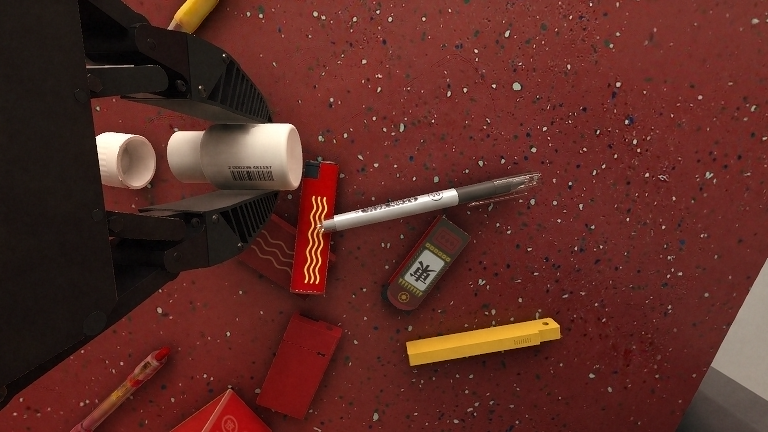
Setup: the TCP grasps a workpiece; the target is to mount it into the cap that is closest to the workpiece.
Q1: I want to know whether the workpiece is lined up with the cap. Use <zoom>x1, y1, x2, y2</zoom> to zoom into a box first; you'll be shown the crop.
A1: <zoom>0, 0, 410, 410</zoom>
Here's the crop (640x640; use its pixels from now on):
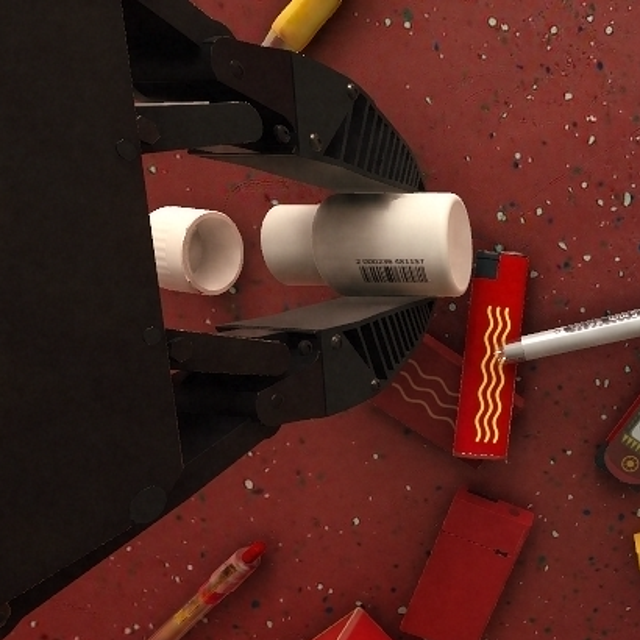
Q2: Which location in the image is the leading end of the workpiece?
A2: [287, 245]
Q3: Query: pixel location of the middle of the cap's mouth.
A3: [215, 253]
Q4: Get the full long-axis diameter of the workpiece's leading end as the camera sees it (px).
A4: 81 px
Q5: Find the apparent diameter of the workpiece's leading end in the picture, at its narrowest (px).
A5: 48 px
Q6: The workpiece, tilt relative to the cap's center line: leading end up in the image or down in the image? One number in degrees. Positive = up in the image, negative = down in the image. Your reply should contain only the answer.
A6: -7
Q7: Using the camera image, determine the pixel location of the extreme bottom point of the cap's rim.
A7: [213, 290]
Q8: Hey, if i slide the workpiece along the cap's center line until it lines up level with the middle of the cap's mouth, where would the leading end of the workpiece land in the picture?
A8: [179, 231]
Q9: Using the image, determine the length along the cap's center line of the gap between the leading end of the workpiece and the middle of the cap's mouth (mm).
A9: 34.7 mm
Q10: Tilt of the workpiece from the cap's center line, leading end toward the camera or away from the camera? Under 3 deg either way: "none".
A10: none
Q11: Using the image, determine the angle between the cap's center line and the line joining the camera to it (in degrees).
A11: 54 deg
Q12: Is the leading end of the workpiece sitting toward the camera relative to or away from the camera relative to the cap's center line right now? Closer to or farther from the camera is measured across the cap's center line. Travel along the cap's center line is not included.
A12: Toward
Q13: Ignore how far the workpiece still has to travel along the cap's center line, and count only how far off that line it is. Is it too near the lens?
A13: Yes
